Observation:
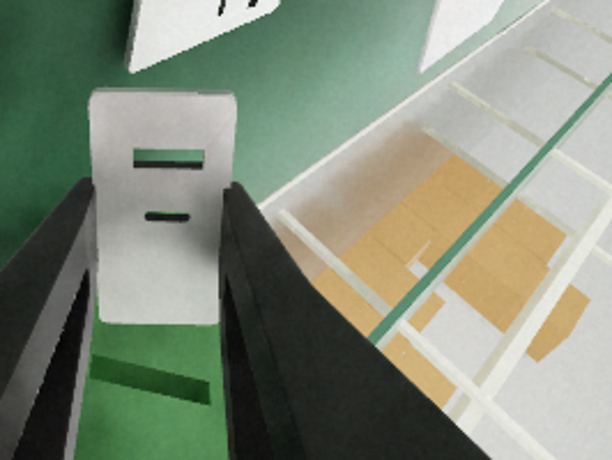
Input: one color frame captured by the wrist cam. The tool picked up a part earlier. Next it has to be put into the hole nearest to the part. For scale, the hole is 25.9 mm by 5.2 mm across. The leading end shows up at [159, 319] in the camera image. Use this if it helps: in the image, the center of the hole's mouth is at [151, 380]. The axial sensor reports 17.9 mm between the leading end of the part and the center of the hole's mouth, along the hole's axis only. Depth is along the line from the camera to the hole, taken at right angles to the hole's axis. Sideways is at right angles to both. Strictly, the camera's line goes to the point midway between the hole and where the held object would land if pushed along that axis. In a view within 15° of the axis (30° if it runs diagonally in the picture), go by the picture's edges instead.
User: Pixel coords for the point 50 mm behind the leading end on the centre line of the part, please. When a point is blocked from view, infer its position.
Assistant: [162, 96]
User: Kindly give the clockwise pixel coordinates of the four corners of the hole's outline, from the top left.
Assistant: [91, 353], [209, 381], [210, 406], [88, 377]
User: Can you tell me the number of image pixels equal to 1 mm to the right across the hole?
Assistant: 5.1
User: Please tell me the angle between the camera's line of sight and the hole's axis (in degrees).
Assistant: 37 deg
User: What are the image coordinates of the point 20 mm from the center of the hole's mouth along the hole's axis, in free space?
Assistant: [185, 318]
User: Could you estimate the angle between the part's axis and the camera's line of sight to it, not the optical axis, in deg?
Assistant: 39 deg
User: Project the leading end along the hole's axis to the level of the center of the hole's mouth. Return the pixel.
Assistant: [130, 374]
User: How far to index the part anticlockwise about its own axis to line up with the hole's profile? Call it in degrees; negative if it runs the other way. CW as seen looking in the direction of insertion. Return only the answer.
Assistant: 0
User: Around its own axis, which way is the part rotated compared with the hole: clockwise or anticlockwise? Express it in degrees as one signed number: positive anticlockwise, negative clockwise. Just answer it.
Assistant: 0
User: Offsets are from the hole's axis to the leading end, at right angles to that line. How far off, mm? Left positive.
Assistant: 4.2 mm
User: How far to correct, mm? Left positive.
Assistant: -4.2 mm
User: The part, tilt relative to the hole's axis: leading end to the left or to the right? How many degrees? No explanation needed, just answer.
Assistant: Right, 18 deg
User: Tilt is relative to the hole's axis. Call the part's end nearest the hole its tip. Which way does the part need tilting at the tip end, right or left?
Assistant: Left
